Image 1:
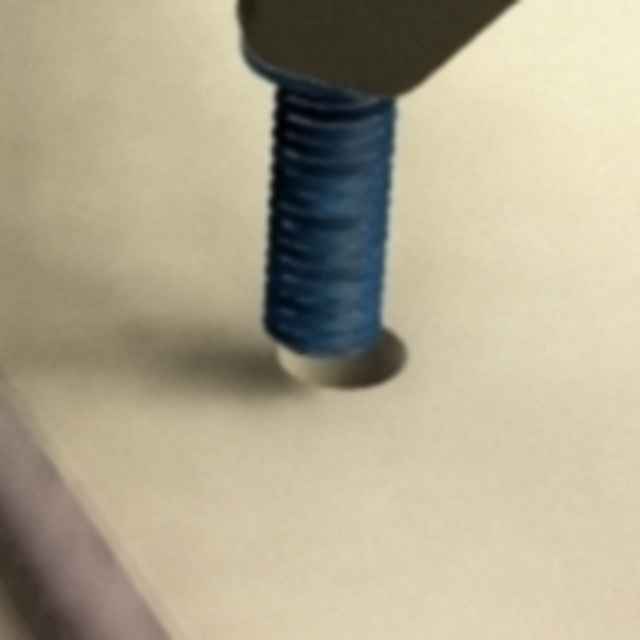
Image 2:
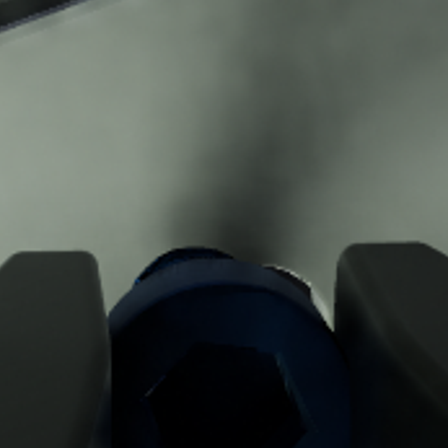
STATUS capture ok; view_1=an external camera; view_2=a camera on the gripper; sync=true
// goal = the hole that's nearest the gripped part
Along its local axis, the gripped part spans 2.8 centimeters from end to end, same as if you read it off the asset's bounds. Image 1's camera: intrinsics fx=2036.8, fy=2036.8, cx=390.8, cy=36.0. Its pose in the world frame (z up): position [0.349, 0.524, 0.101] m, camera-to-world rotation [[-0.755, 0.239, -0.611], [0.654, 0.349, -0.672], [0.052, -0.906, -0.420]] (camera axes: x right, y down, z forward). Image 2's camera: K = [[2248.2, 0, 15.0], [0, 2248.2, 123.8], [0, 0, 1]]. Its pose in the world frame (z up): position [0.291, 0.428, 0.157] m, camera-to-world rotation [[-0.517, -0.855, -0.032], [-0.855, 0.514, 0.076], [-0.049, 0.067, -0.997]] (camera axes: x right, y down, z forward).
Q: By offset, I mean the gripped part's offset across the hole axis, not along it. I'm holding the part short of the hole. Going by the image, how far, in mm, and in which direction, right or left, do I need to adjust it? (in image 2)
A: 4 mm, right
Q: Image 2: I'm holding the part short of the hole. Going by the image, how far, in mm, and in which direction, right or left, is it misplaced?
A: 4 mm, left
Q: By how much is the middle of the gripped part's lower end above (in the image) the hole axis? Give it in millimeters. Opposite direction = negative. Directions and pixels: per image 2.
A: 2
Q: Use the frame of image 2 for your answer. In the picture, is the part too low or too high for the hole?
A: It's too high in the picture.
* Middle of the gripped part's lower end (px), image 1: [321, 329]
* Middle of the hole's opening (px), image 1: [342, 351]
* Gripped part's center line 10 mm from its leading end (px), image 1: [329, 199]
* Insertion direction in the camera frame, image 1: [-0.05, 0.91, 0.42]
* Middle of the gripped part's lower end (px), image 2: [194, 313]
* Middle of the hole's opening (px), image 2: [257, 339]
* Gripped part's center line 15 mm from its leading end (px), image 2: [208, 361]
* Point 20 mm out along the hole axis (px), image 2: [279, 401]
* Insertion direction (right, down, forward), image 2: [0.05, -0.07, 1.00]
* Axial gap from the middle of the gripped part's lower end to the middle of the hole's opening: 5 mm
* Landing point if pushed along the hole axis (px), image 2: [191, 302]
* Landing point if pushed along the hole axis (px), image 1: [318, 385]
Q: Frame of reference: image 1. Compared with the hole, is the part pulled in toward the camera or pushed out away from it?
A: Pulled in
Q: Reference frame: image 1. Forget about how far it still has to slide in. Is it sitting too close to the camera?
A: Yes
